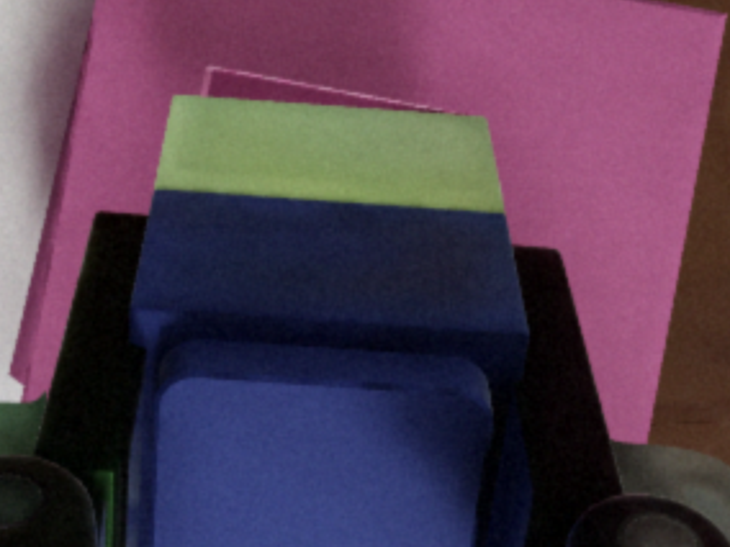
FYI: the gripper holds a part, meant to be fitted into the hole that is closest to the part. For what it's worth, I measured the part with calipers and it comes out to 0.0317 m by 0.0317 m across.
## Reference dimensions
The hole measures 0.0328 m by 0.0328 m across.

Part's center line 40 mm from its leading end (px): x=315, y=486
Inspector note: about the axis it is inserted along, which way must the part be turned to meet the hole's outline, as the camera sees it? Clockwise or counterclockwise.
clockwise
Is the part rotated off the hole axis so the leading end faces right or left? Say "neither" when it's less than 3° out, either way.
neither
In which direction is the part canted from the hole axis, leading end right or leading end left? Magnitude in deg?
Right, 1°
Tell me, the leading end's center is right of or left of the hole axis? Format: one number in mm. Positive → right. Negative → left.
0
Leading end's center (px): x=318, y=239
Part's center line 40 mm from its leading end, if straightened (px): x=322, y=276
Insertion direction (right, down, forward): [0.00, 0.00, 1.00]
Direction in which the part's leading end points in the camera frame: [0.01, -0.44, 0.90]
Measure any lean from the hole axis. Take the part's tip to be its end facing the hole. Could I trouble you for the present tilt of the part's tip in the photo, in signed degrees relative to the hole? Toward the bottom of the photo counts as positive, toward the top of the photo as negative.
-26°
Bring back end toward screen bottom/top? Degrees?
Toward screen top, 26°
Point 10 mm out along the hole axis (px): x=314, y=228
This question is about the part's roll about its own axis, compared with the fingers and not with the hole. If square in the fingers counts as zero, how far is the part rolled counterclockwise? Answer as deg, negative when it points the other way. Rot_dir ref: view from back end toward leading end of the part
1
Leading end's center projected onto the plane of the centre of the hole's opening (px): x=316, y=223
